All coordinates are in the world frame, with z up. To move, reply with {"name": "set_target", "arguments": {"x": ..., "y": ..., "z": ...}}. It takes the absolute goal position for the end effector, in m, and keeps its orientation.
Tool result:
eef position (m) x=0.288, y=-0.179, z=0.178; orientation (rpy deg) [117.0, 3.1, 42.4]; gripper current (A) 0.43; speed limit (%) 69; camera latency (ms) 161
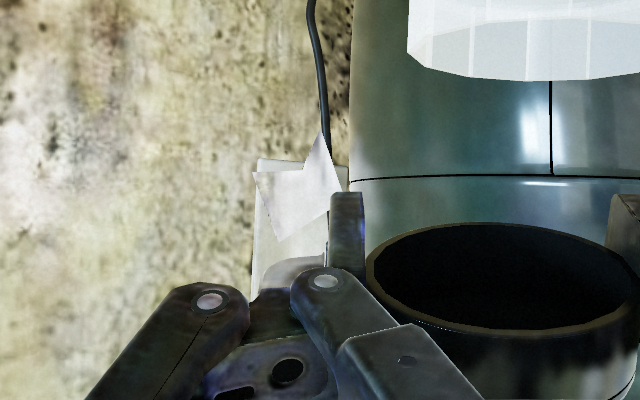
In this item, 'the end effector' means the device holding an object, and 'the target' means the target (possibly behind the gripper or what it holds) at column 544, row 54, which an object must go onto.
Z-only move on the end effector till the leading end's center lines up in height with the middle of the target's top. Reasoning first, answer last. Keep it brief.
Now at x=0.288, y=-0.179, z=0.178
Move by x=0.000, y=0.000, z=-0.040
x: 0.288 + 0.000 = 0.288
y: -0.179 + 0.000 = -0.179
z: 0.178 - 0.040 = 0.138
So: {"name": "set_target", "arguments": {"x": 0.288, "y": -0.179, "z": 0.138}}

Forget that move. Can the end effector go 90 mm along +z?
{"name": "set_target", "arguments": {"x": 0.288, "y": -0.179, "z": 0.268}}

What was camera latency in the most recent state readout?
161 ms
